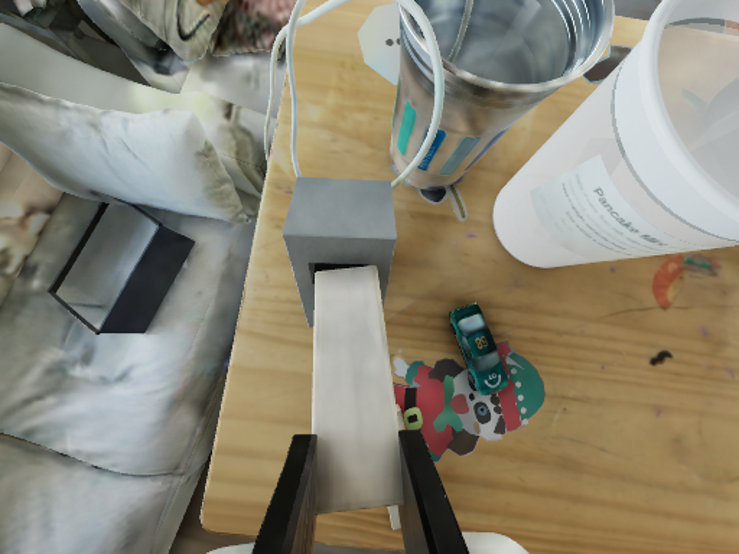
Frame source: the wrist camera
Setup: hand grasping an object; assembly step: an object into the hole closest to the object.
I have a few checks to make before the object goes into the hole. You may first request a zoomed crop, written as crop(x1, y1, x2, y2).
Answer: crop(120, 190, 470, 540)
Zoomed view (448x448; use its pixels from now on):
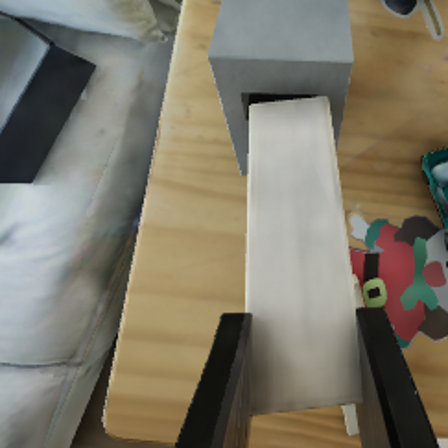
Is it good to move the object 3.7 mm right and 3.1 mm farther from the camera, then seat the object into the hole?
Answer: Not yet. That move goes the wrong way. Swing the object's back end 5° left and 3° closer to the camera, pivoting on its leading end. Twist it 6° clockwise, as seen from its back end. Move the object 3.7 mm left and 3.1 mm farther from the camera. Then push it straight in.
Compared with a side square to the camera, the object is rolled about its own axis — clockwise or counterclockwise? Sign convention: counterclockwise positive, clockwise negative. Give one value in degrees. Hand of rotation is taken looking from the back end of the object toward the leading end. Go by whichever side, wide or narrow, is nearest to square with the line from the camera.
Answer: +5
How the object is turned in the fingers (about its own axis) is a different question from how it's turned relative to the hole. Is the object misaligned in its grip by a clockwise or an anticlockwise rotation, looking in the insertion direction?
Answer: Anticlockwise
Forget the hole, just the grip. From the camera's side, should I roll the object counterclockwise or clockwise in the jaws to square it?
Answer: clockwise
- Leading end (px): x=291, y=111
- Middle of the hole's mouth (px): x=280, y=108
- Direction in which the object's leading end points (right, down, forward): [-0.09, -0.83, 0.55]
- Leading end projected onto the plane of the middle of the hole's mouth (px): x=291, y=103
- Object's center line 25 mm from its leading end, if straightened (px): x=288, y=179
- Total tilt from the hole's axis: 6°
